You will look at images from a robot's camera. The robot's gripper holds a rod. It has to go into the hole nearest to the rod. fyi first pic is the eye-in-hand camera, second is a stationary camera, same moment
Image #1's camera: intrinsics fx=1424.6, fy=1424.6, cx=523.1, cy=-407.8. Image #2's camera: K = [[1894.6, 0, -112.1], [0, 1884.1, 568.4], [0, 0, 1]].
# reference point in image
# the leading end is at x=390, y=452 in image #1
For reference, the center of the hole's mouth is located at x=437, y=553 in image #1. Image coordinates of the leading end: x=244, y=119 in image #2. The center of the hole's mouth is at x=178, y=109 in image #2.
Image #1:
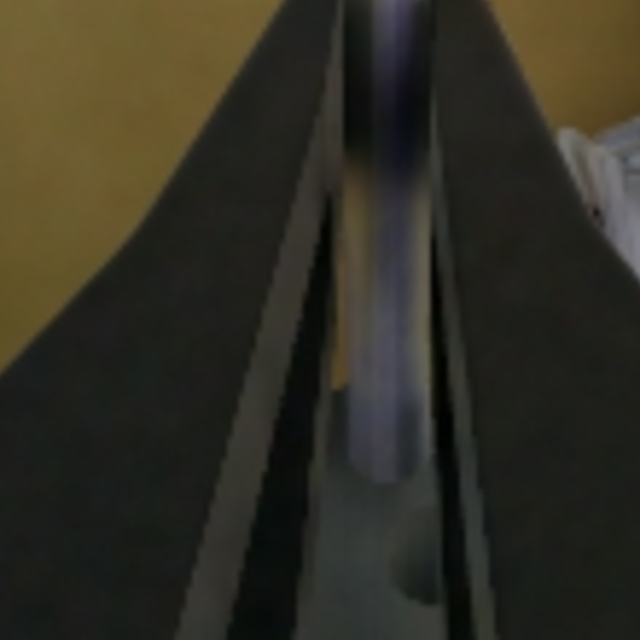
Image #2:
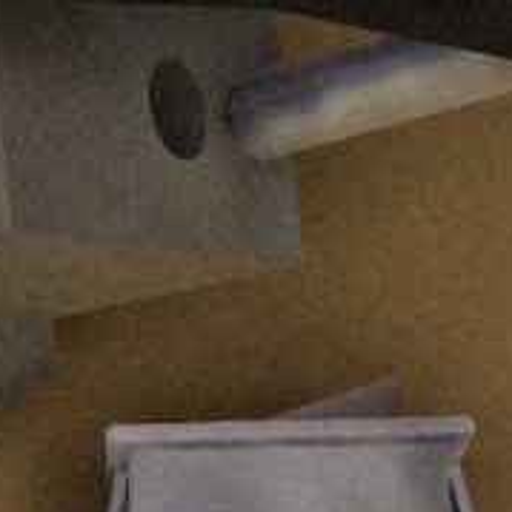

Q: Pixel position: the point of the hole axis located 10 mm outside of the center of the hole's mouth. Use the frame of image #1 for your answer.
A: x=440, y=460
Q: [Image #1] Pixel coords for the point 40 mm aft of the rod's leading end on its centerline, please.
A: x=388, y=56
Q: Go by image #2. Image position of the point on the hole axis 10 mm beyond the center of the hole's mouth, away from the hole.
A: x=290, y=76
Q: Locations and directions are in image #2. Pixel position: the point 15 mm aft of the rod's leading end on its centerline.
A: x=414, y=70
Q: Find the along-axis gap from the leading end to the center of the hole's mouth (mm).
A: 0.4 mm
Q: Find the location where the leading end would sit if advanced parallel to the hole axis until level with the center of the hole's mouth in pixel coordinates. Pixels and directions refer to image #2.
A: x=239, y=121
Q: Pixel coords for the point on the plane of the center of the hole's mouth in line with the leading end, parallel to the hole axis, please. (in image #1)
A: x=390, y=455
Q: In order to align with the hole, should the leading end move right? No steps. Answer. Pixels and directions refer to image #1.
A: Yes
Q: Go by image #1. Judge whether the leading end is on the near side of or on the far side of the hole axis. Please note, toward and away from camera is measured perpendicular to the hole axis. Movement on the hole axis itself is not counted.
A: Far side
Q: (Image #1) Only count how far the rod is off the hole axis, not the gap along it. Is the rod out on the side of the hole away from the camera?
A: Yes
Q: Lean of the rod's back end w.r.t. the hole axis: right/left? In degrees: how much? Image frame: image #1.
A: Left, 1 degree
